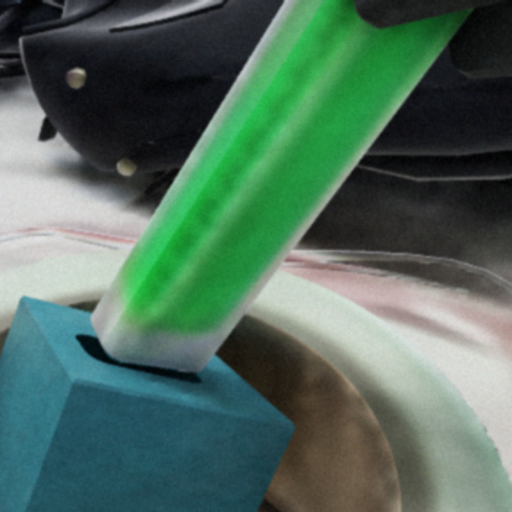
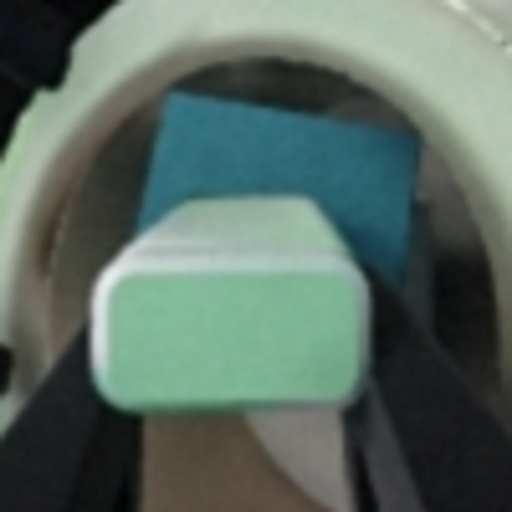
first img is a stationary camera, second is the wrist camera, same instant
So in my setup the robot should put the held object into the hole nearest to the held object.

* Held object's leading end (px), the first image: [145, 347]
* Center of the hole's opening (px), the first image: [139, 358]
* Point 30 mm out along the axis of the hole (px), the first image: [208, 181]
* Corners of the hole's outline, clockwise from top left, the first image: [70, 331], [179, 357], [208, 386], [91, 360]
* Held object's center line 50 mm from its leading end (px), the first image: [336, 67]
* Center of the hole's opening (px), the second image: [245, 243]
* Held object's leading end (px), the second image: [249, 237]
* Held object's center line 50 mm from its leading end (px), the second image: [242, 277]
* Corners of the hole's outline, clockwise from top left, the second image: [182, 189], [325, 215], [311, 299], [164, 271]
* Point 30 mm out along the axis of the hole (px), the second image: [242, 181]
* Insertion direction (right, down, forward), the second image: [0.01, 0.46, 0.89]
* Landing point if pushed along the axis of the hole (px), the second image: [249, 240]
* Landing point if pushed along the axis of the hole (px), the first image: [141, 358]
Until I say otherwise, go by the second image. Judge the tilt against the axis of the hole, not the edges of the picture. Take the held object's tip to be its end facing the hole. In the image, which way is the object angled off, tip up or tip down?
Tip up
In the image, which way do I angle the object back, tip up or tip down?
Tip down
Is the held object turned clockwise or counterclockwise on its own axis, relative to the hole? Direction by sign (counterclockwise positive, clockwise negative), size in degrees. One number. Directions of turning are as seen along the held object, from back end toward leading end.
+11
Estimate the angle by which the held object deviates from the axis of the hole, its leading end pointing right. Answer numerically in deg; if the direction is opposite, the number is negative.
0
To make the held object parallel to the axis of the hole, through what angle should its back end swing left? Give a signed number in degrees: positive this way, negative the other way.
0
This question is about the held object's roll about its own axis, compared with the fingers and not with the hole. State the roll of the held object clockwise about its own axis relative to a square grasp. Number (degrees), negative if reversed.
+1
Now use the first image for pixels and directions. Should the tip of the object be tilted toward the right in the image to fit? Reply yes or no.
yes
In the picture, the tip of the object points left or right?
left
